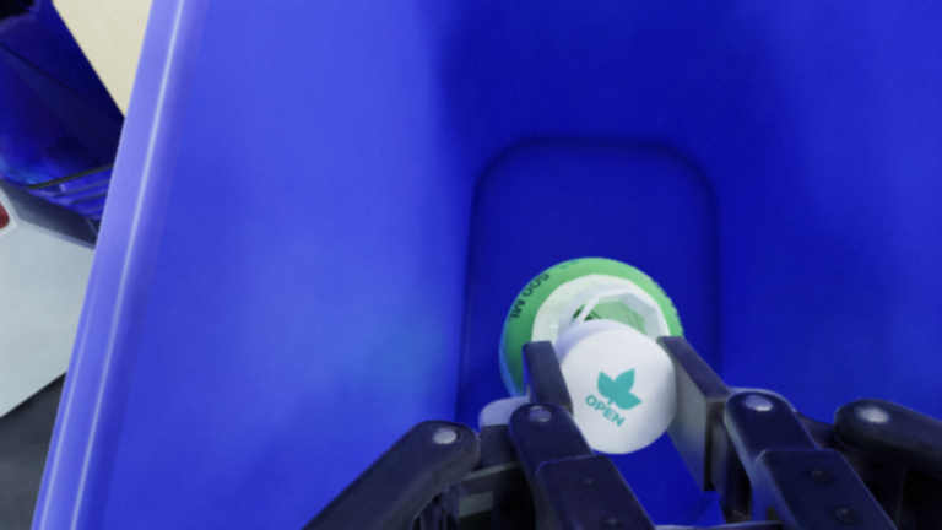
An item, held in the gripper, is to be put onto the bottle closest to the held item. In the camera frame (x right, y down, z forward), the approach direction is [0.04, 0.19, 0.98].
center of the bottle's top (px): (622, 330)
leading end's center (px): (600, 375)
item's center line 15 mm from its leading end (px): (612, 386)
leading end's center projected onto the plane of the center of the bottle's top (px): (597, 375)
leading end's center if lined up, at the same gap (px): (626, 328)

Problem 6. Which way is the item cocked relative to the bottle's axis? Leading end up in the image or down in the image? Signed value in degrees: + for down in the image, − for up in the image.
-12.0

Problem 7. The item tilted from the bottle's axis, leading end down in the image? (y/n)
no

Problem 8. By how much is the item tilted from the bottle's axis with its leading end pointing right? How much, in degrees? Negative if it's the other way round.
-1.7

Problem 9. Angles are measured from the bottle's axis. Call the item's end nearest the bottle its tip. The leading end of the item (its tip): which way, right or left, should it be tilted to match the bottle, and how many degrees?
Right, 1.7°

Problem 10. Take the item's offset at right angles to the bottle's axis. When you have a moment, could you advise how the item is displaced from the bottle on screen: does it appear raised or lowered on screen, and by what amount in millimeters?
Lowered, 12.3 mm

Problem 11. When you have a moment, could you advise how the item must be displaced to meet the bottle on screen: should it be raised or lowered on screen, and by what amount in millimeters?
Raised, 12.3 mm

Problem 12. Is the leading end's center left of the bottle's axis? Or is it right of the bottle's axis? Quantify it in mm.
7.3 mm left

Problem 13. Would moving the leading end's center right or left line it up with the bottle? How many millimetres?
7.3 mm right
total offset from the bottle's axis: 14.3 mm
